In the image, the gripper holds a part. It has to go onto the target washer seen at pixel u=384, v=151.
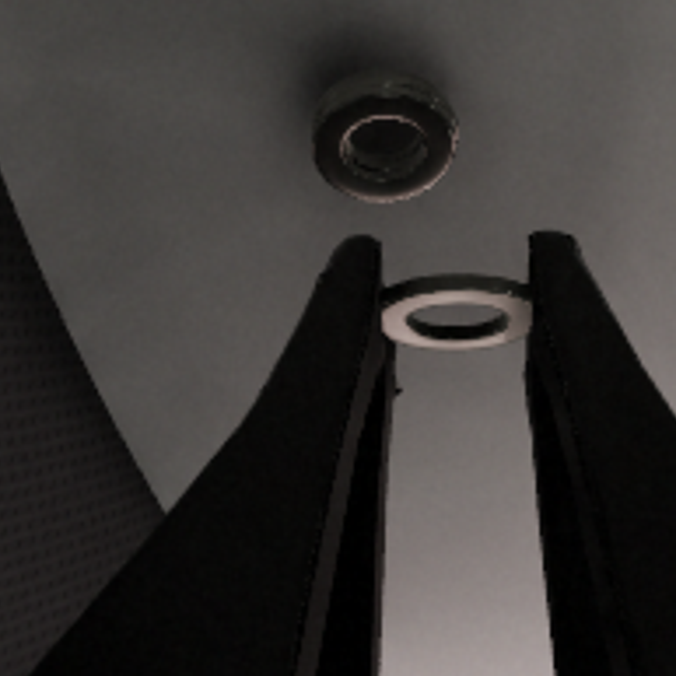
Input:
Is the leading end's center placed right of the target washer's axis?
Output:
Yes
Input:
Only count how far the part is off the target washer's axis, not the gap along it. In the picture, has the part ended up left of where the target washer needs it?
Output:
No
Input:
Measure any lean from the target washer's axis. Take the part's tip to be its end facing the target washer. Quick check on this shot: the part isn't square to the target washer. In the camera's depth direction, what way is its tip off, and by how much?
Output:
Toward the camera, 17°
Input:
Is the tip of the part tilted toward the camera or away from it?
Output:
toward
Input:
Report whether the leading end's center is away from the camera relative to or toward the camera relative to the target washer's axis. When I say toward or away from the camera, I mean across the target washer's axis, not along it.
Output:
Away
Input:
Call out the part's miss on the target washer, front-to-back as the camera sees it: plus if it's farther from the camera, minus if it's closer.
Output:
+2.3 mm
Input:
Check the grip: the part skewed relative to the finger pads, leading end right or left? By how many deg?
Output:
Hard to tell from this view: somewhere between 38 deg left and 8 deg right. I'd look again from closer, or from another side.
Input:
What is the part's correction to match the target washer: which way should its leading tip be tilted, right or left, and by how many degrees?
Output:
Left, 7 degrees
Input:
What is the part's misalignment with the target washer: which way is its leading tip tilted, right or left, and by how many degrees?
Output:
Right, 7 degrees
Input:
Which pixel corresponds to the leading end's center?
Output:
(456, 308)
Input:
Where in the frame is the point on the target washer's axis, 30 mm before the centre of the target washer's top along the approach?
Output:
(401, 319)
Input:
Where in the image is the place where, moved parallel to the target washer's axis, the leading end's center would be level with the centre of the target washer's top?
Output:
(430, 158)
